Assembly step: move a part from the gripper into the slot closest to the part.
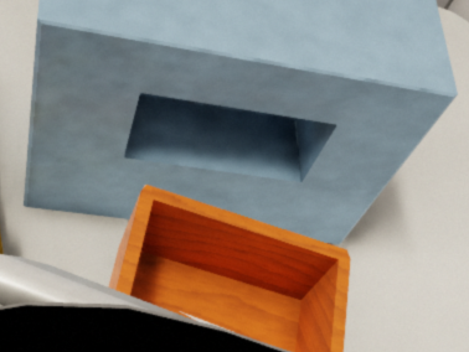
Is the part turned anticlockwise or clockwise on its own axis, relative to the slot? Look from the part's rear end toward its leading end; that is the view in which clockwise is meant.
Clockwise
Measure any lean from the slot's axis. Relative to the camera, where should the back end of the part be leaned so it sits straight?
Away from the camera
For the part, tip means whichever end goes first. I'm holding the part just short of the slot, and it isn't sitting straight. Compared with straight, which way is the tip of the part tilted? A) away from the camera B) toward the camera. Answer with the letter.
A
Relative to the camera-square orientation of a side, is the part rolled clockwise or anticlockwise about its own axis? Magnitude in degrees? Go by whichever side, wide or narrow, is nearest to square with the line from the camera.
Clockwise, 13.8°
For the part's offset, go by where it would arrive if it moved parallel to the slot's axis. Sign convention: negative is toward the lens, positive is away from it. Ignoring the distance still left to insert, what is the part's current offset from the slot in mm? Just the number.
-6
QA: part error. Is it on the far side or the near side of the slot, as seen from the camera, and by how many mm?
Near side, 6 mm
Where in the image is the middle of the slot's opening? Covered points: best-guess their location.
(228, 141)
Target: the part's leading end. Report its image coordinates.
(233, 242)
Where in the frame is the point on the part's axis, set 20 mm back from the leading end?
(221, 310)
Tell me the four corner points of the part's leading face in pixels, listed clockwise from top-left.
(144, 181), (349, 248), (308, 293), (123, 236)
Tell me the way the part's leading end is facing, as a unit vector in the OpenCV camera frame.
[0.15, -0.86, 0.48]
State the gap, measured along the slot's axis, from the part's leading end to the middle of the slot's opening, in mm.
37 mm
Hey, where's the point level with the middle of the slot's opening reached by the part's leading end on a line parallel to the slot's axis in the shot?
(227, 127)
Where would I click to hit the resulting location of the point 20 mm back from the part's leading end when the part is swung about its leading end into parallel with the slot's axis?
(236, 312)
